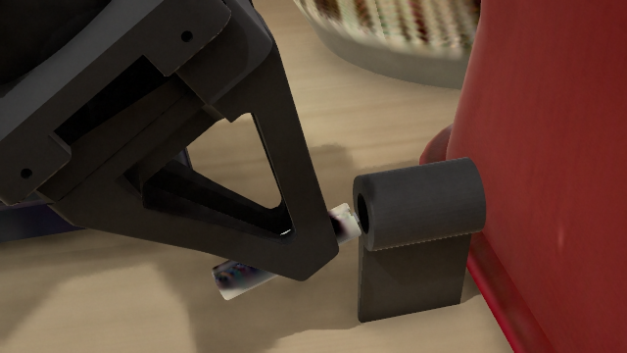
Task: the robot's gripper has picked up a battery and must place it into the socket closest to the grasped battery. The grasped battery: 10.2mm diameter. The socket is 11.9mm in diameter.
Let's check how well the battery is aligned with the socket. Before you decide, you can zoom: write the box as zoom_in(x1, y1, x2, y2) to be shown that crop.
zoom_in(300, 170, 400, 270)
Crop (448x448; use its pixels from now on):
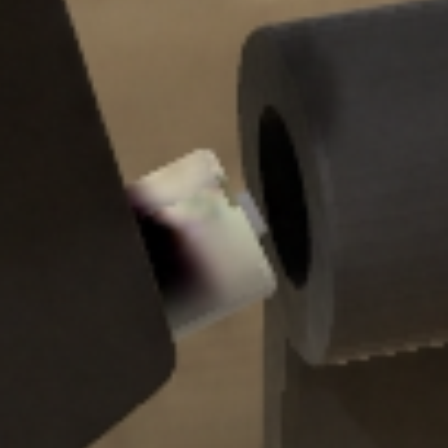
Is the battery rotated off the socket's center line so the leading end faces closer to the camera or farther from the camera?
Closer
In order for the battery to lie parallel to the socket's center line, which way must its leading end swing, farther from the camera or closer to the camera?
Farther
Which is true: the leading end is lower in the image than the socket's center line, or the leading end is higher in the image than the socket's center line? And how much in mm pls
Lower, 0.5 mm
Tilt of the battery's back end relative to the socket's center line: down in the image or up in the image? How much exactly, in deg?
Down, 16 degrees
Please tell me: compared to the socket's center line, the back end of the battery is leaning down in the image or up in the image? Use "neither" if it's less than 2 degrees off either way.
Down
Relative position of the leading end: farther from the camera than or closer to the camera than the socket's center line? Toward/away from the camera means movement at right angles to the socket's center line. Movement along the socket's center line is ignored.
Closer
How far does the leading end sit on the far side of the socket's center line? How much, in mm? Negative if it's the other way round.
-2.6
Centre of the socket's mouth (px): (284, 197)
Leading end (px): (257, 210)
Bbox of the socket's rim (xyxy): [258, 105, 310, 288]
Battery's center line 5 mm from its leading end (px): (187, 245)
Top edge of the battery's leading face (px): (221, 137)
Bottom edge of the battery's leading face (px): (293, 283)
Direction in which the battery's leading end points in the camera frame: [0.90, -0.44, 0.01]
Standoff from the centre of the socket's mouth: 2.4 mm
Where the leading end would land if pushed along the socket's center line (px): (294, 204)
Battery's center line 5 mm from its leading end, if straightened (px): (182, 224)
